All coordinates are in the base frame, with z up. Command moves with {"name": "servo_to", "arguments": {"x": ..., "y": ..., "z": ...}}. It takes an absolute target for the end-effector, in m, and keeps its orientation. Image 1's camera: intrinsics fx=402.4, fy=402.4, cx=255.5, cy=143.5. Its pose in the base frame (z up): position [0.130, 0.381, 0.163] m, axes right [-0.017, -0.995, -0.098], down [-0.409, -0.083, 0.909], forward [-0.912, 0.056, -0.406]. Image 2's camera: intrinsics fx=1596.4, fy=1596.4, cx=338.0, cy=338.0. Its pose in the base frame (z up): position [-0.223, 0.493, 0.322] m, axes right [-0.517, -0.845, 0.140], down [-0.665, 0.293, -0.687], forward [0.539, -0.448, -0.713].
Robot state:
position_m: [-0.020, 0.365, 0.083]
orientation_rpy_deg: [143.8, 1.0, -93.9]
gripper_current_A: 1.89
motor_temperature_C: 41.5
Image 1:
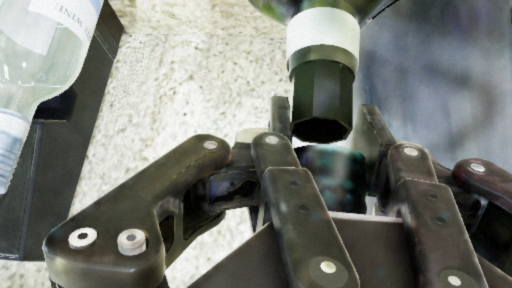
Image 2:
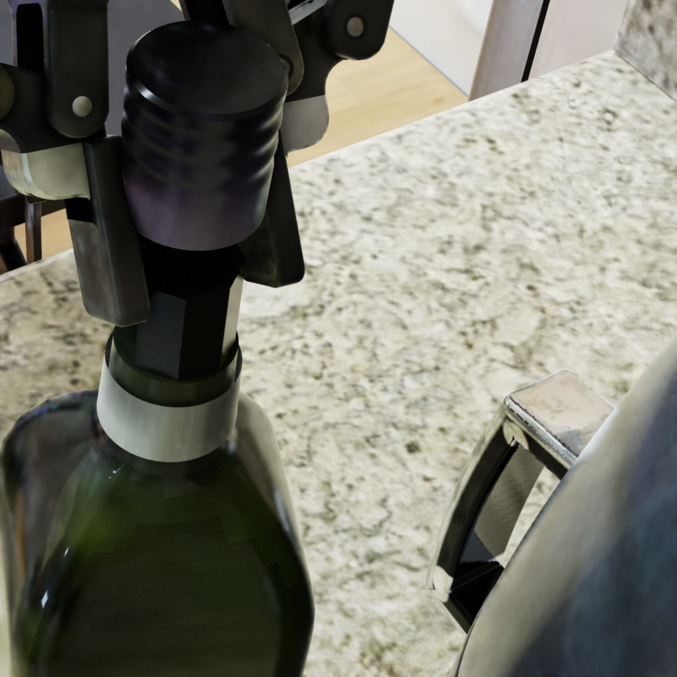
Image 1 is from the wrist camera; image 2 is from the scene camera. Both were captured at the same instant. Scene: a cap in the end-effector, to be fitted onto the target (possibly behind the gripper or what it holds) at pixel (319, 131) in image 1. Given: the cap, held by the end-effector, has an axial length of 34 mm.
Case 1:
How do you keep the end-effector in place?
{"name": "servo_to", "arguments": {"x": -0.020, "y": 0.365, "z": 0.083}}
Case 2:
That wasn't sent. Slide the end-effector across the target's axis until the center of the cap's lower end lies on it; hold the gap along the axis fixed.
{"name": "servo_to", "arguments": {"x": -0.022, "y": 0.367, "z": 0.083}}
